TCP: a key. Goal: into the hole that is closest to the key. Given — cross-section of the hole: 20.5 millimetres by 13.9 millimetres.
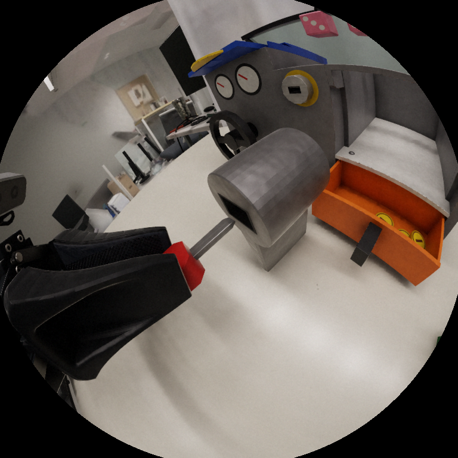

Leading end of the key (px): (232, 219)
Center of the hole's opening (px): (236, 212)
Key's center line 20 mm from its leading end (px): (202, 246)
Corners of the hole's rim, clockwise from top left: (220, 195), (245, 212), (254, 231), (230, 213)
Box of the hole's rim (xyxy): [220, 195, 254, 231]
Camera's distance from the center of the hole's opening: 8.0 cm
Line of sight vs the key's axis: 79 deg
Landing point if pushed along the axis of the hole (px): (237, 215)

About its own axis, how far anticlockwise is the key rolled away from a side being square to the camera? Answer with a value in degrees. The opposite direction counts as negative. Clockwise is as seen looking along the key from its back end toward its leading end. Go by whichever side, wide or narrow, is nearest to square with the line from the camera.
-31

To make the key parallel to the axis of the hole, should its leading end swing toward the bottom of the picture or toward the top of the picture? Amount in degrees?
Down, 1 deg

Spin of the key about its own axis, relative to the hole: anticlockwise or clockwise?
Anticlockwise
